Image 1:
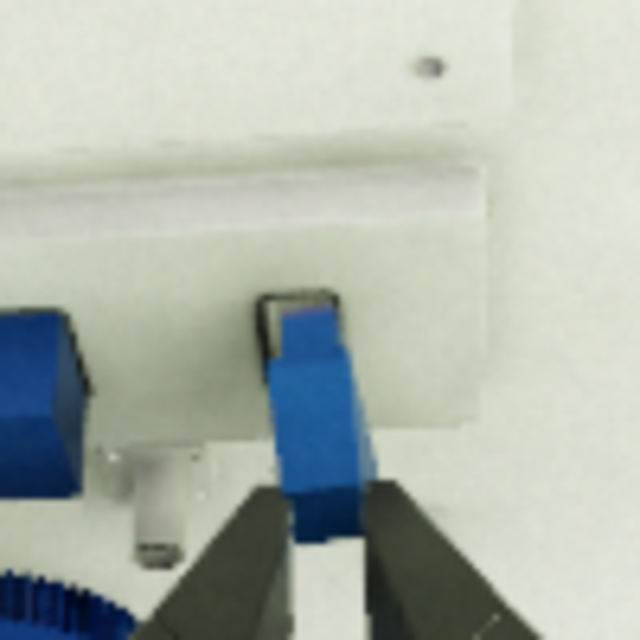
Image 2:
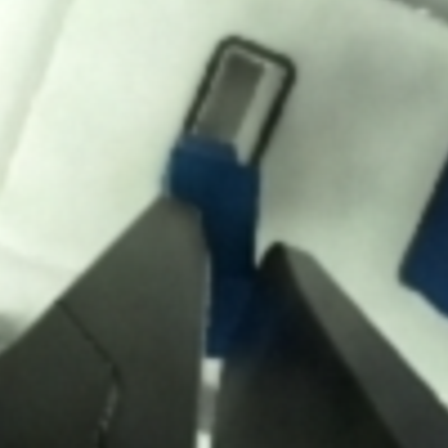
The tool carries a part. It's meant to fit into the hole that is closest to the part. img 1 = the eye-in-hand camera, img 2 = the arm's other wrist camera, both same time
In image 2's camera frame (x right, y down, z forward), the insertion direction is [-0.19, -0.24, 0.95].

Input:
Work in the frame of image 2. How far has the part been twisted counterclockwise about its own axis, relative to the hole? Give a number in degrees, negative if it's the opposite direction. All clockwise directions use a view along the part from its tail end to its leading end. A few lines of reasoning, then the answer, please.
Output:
Across its leading end, its midline runs from (161, 199) to (214, 212)
Matched to the hole, that would run from (162, 196) to (213, 215)
So it's rolled about 7° counterclockwise
Final answer: 7
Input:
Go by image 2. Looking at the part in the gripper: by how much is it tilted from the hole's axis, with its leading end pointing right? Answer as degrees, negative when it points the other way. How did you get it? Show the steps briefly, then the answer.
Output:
Leading end at (188, 206)
10 mm back along its center line: (190, 242)
If it were straight, that would be at (198, 226)
The difference has a component of 7.7 px left
At about 8.88 px/mm, that's 7.7 / 8.88 = 0.9 mm
Its tail end leans asin(0.9 / 10) = 5° that way, so its leading end points right
Final answer: 5
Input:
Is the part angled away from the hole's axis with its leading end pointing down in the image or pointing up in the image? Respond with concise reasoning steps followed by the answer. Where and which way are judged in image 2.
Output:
Leading end at (188, 206)
10 mm back along its center line: (190, 242)
If it were straight, that would be at (198, 226)
The difference has a component of 16.2 px down in the image
At about 8.64 px/mm, that's 16.2 / 8.64 = 1.9 mm
Its tail end leans asin(1.9 / 10) = 11° that way, so its leading end points up in the image
Final answer: Up
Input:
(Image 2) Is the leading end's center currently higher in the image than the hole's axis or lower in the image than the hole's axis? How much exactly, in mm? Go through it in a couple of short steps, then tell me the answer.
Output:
Leading end at (188, 206), hole at (228, 129)
Gap along the axis ≈ 9.6 mm
Pushed straight in, it lands at (179, 189)
Its miss has a component of 58.4 px down in the image
Scale that way ≈ 7.55 px/mm
Offset = 58.4 / 7.55 = 7.7 mm
Final answer: Lower, 7.7 mm
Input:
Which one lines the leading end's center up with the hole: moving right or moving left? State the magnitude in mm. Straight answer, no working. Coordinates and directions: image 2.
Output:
Right, 6.4 mm
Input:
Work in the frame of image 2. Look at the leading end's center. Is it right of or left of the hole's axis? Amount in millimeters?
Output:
Left, 6.4 mm
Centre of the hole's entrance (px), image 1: (301, 343)
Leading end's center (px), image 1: (321, 360)
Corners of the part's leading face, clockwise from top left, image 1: (280, 313), (334, 303), (360, 405), (309, 414)
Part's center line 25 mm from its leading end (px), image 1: (328, 510)
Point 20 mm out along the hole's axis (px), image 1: (306, 471)
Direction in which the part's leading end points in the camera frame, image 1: [0.00, -0.54, 0.84]
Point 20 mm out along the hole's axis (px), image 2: (255, 156)
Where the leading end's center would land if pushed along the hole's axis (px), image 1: (318, 299)
